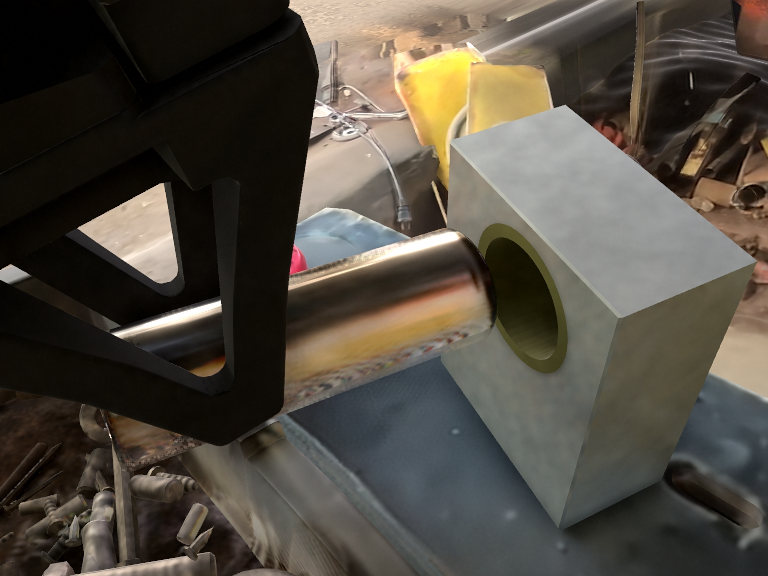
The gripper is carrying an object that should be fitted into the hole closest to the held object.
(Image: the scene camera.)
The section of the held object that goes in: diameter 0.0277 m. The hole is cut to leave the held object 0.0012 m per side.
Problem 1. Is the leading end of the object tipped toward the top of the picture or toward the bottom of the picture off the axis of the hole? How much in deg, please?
1° down
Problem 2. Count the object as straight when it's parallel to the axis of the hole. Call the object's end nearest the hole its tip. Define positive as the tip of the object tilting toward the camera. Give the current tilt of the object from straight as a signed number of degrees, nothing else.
-6
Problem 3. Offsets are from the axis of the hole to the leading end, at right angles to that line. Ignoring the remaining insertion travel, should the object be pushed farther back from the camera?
No.
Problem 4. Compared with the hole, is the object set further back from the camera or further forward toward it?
Further back
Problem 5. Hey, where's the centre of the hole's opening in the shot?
(518, 298)
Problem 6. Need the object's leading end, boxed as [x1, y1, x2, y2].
[432, 226, 499, 339]
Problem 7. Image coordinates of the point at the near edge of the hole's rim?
(549, 288)
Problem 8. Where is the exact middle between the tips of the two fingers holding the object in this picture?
(227, 378)
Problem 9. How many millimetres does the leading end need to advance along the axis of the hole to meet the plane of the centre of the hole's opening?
9.9 mm
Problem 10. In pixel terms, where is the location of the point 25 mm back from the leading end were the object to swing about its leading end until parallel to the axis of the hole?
(366, 320)
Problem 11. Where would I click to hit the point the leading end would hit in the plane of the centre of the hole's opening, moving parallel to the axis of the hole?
(500, 269)
